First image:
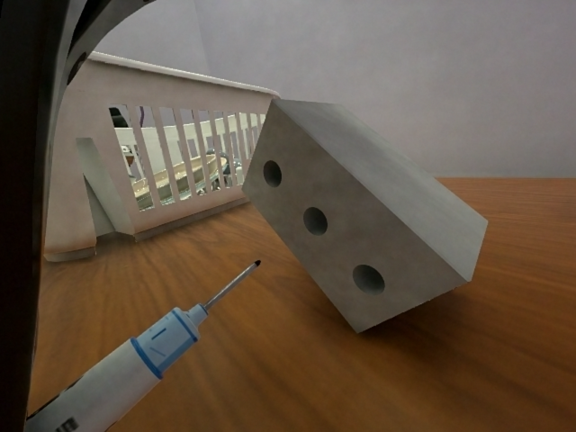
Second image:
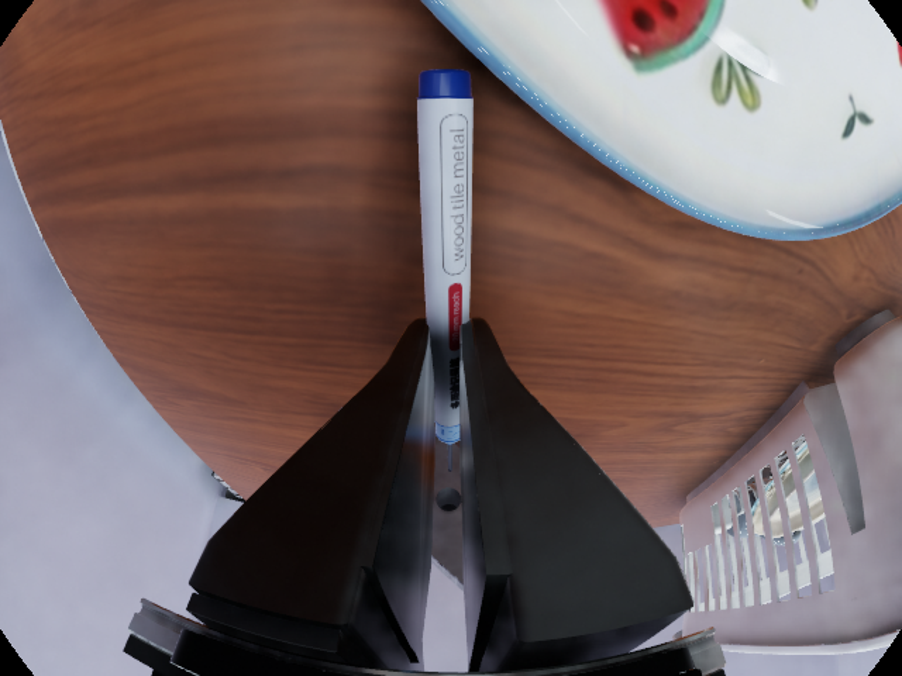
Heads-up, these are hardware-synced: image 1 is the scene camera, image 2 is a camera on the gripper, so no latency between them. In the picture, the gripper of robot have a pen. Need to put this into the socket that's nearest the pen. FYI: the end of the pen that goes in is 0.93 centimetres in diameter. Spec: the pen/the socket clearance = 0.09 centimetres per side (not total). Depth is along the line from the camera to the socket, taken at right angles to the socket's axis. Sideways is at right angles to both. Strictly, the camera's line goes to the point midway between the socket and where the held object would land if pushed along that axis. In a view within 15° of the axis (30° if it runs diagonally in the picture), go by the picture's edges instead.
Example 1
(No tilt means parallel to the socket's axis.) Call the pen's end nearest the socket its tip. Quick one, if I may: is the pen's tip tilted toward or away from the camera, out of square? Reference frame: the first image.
Toward
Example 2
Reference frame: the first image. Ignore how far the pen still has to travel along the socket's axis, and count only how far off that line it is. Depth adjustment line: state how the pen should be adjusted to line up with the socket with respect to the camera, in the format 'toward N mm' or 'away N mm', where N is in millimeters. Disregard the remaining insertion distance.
toward 2.5 mm
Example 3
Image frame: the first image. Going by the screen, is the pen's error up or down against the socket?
The error is down on the screen.
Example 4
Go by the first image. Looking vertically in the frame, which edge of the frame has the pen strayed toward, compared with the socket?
The bottom edge
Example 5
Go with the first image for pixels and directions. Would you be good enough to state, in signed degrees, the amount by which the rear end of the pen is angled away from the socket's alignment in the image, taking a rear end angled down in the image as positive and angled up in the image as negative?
+11.1°
